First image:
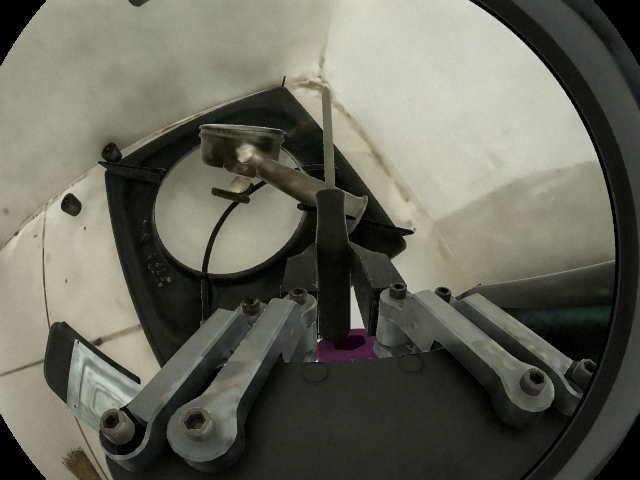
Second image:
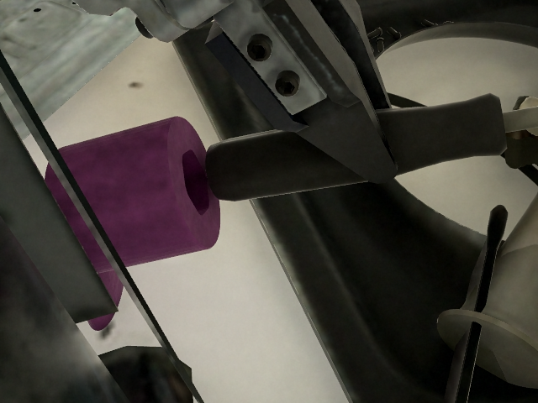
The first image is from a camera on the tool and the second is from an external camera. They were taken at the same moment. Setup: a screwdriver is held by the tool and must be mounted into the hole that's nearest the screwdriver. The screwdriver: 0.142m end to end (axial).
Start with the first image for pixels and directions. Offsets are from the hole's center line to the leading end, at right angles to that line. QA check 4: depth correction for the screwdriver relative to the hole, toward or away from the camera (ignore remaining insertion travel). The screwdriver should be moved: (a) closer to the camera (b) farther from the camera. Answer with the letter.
a
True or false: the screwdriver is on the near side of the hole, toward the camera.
False
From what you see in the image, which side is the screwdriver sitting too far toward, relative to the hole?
The left
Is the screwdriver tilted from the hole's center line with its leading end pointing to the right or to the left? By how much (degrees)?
left, 8°
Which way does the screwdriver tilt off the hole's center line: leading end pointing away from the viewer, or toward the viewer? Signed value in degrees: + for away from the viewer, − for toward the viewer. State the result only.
1
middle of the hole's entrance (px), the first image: (349, 342)
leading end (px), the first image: (334, 337)
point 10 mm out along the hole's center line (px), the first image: (346, 326)
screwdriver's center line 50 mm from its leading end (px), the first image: (332, 248)
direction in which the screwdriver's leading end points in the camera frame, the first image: [0.03, 1.00, 0.06]
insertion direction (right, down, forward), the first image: [0.17, 0.98, 0.04]
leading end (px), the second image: (213, 173)
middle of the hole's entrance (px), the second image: (196, 182)
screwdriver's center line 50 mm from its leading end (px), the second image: (383, 143)
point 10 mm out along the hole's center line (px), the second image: (229, 173)
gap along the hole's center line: 3 mm
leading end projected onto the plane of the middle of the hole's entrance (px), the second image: (204, 175)
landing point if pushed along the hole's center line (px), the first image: (335, 342)
